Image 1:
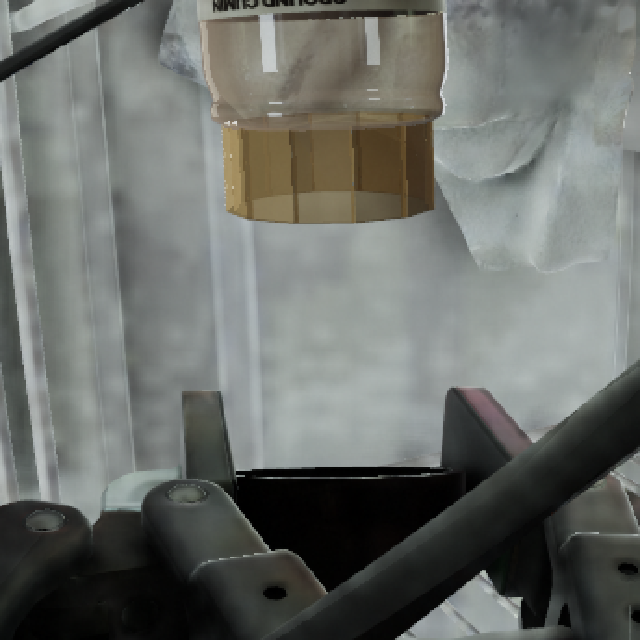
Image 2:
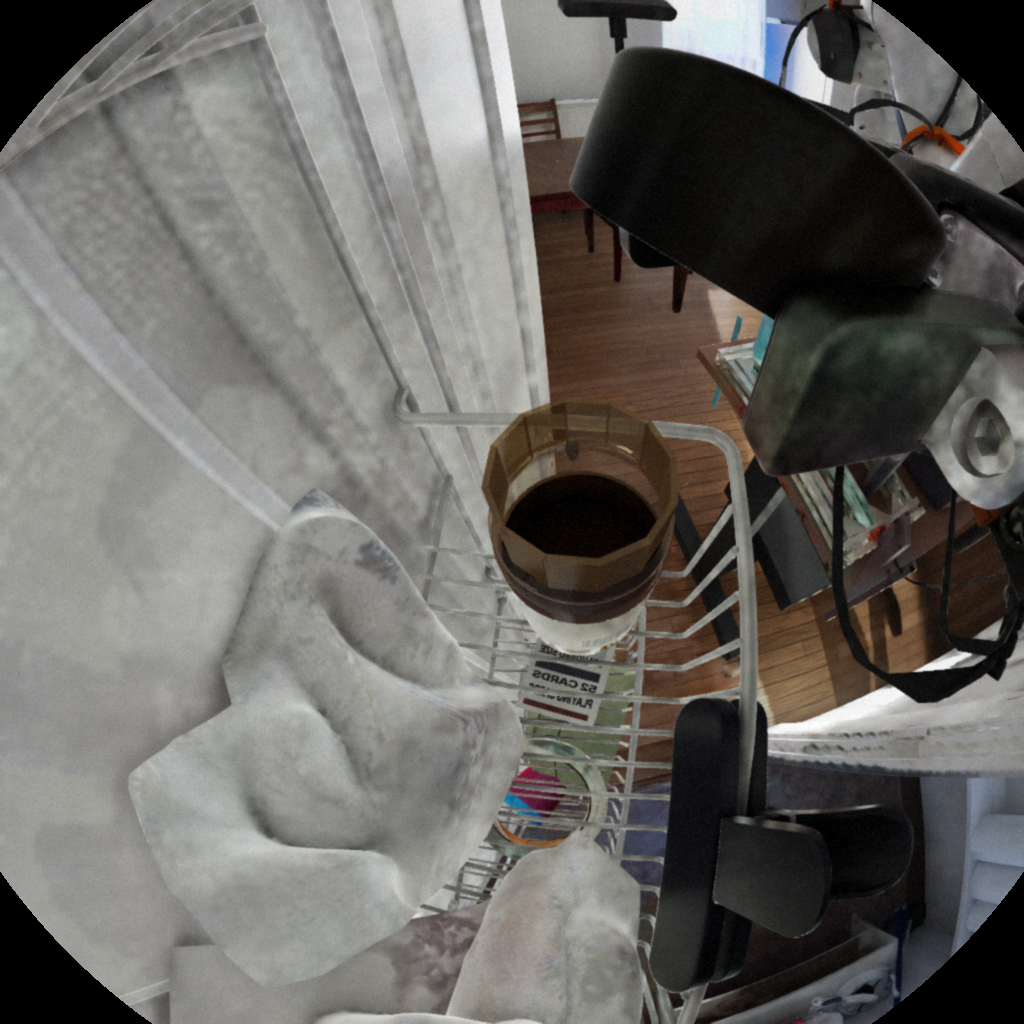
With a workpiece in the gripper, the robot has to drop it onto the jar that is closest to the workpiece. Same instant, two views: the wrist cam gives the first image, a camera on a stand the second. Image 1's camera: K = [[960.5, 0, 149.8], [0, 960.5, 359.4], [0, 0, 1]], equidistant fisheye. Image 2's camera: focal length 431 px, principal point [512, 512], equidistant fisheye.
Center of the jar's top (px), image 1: [332, 206]
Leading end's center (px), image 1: [339, 471]
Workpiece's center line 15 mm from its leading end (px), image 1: [338, 557]
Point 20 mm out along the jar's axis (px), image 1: [335, 311]
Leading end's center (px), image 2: [729, 249]
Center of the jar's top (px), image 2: [581, 471]
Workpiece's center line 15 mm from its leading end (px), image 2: [778, 156]
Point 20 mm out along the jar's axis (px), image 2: [580, 401]
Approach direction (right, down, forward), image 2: [0.14, 0.45, 0.88]
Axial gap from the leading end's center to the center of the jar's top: 43 mm
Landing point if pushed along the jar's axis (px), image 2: [682, 439]
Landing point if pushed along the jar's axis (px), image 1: [334, 227]
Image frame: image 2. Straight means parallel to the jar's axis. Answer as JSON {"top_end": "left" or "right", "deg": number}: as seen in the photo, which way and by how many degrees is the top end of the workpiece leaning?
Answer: {"top_end": "right", "deg": 19}
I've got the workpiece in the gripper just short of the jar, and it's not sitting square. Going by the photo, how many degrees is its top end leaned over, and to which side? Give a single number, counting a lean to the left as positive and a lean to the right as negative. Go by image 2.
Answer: -19°
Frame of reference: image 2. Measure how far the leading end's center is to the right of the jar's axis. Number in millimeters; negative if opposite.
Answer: 19
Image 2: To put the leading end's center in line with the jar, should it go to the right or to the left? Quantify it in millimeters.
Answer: Left, 19 mm
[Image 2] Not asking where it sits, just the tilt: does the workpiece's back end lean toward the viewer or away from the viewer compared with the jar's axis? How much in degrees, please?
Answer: Away, 13°
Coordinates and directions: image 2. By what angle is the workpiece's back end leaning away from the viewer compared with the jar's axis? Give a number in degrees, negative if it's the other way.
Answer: 13
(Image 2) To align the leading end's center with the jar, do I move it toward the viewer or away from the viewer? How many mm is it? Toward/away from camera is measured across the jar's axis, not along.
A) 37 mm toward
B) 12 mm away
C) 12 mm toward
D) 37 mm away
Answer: C
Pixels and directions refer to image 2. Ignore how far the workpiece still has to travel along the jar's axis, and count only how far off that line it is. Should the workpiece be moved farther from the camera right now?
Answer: No
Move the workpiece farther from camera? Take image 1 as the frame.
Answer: Yes
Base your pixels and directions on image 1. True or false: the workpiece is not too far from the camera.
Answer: True
